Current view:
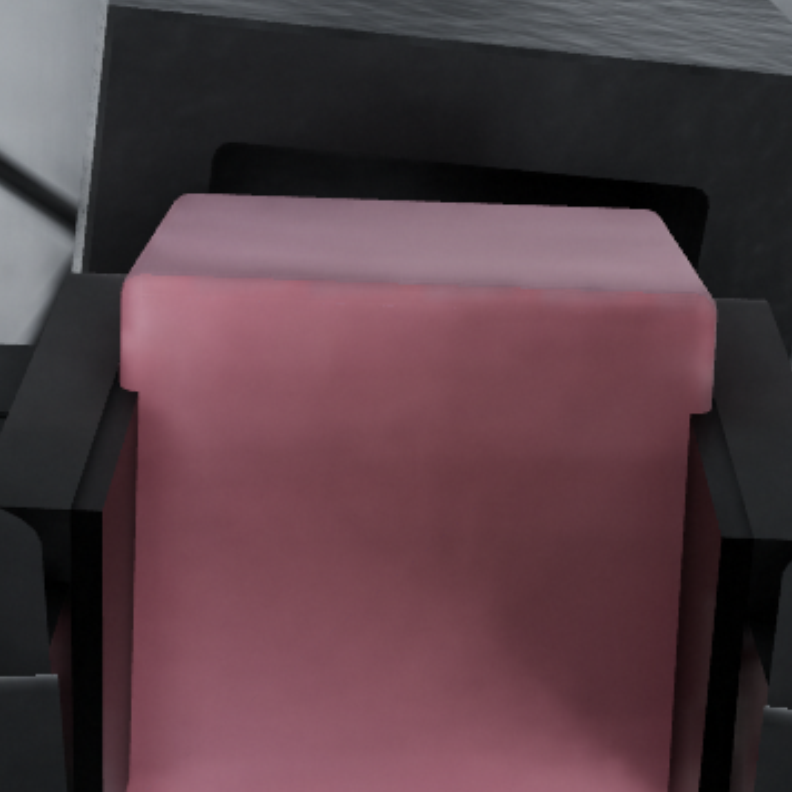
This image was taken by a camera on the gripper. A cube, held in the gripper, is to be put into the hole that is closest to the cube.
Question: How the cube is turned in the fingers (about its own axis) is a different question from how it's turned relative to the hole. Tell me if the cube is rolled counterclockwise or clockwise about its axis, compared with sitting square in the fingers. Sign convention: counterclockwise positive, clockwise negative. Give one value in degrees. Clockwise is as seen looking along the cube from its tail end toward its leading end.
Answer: 0

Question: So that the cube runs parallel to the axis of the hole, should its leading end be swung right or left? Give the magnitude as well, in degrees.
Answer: 3° left

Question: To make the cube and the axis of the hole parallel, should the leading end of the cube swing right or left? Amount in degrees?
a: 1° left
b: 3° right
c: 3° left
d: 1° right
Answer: c

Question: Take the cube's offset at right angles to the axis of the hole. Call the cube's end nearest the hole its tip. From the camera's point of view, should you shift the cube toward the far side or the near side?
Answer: The far side

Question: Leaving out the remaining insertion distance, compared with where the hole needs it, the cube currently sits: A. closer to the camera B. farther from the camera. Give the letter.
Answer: A

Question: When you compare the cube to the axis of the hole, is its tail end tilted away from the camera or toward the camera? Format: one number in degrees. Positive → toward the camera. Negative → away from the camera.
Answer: 12

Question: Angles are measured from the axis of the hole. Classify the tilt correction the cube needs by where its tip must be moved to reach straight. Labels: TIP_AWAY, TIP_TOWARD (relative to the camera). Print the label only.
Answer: TIP_TOWARD

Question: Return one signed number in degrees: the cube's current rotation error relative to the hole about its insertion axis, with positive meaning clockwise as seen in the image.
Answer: -5
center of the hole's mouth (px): [431, 391]
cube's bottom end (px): [408, 430]
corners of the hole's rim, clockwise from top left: [214, 140], [712, 188], [631, 621], [162, 586]
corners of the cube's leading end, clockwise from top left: [173, 190], [662, 207], [637, 663], [164, 645]
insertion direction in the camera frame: [-0.09, -0.35, 0.93]
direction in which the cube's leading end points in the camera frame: [0.03, -0.17, 0.98]
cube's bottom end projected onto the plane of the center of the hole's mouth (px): [390, 365]
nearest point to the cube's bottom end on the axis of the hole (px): [452, 457]
